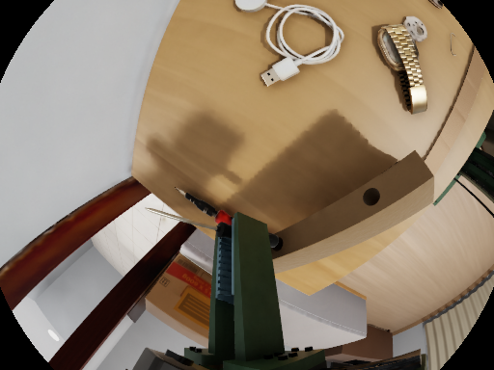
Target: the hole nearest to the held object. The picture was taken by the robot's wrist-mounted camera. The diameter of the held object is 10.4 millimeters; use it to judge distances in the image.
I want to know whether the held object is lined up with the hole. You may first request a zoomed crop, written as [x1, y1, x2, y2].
[230, 200, 330, 300]
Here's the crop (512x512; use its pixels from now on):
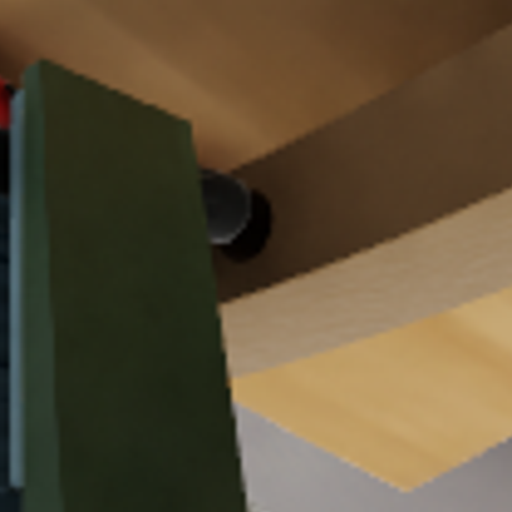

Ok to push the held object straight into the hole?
No. Swing the held object's back end 5° toward the top of the picture and 3° away from the viewer, pivoting on its leading end. Shift the held object 1.7 mm toward the bottom of the picture. Then slide it straight in.
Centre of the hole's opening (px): (244, 226)
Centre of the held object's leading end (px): (231, 209)
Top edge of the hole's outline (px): (256, 190)
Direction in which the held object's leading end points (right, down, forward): [0.77, 0.33, 0.55]
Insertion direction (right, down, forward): [0.77, 0.41, 0.49]
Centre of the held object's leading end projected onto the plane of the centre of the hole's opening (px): (246, 214)
